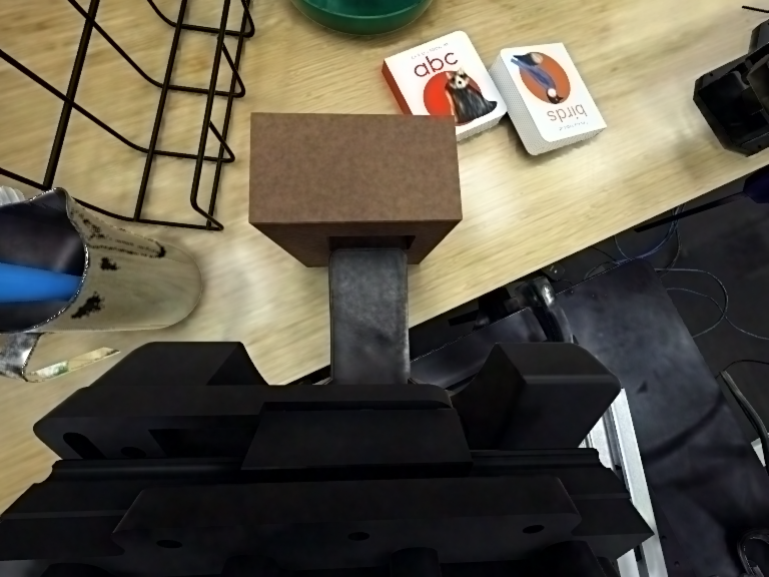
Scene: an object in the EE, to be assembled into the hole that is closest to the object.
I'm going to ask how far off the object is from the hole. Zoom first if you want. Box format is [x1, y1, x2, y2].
[250, 210, 500, 460]
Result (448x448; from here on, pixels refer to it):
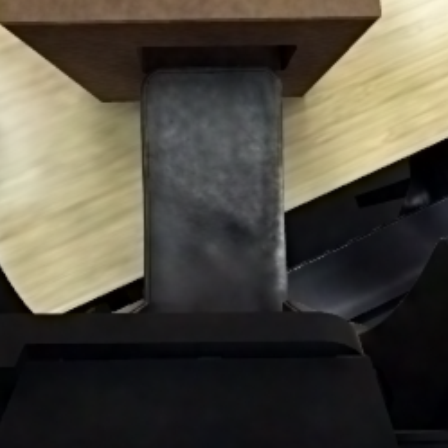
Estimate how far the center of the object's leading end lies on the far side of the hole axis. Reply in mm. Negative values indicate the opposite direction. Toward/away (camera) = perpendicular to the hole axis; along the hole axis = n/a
15.2
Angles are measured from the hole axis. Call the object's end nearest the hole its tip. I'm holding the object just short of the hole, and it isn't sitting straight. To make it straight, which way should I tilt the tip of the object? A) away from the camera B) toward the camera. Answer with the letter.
B
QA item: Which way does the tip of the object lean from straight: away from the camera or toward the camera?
The tip leans 3° away from the camera.
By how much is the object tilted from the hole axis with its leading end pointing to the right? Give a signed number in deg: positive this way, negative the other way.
1
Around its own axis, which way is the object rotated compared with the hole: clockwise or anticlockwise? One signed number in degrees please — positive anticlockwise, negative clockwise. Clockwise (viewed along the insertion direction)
0
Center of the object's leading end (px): (209, 75)
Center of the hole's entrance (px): (214, 60)
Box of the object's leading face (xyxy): [154, 62, 267, 87]
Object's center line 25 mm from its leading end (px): (211, 138)
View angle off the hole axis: 73°
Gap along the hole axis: 1.6 mm
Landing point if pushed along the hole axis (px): (209, 71)
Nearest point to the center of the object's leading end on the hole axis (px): (215, 64)
